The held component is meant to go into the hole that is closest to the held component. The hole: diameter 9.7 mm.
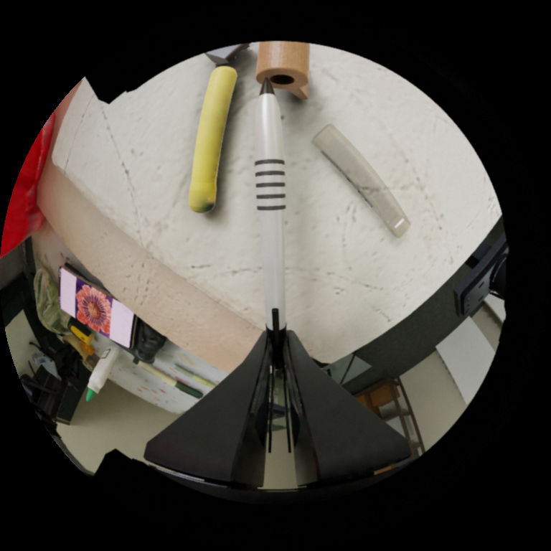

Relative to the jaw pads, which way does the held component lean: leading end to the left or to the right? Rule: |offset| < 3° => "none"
none
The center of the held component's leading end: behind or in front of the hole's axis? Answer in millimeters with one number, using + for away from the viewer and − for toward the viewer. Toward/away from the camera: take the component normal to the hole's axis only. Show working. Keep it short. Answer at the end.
Leading end at (266, 77), hole at (282, 79)
Gap along the axis ≈ 1.6 mm
Pushed straight in, it lands at (266, 74)
Its miss has a component of 4.8 px toward the viewer
Scale that way ≈ 1.04 px/mm
Offset = 4.8 / 1.04 = 4.6 mm
Answer: -4.6
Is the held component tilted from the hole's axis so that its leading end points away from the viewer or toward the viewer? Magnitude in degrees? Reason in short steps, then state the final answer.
If it were straight, the held component would be seen about 62° from end-on
It's seen about 56° from end-on
Its rear end leans 62 - 56 = 6° toward the viewer, so its leading end points away from the viewer
Answer: Away, 6°
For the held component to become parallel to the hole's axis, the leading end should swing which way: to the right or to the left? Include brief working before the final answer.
Leading end at (266, 77)
50 mm back along its center line: (270, 198)
If it were straight, that would be at (259, 197)
The difference has a component of 11.8 px to the right
At about 2.71 px/mm, that's 11.8 / 2.71 = 4.4 mm
Its rear end leans asin(4.4 / 50) = 5° that way, so its leading end points to the left
Answer: Right
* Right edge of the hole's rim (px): (294, 81)
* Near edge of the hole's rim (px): (282, 74)
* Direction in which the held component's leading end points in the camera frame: [-0.03, -0.90, -0.43]
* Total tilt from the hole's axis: 8°
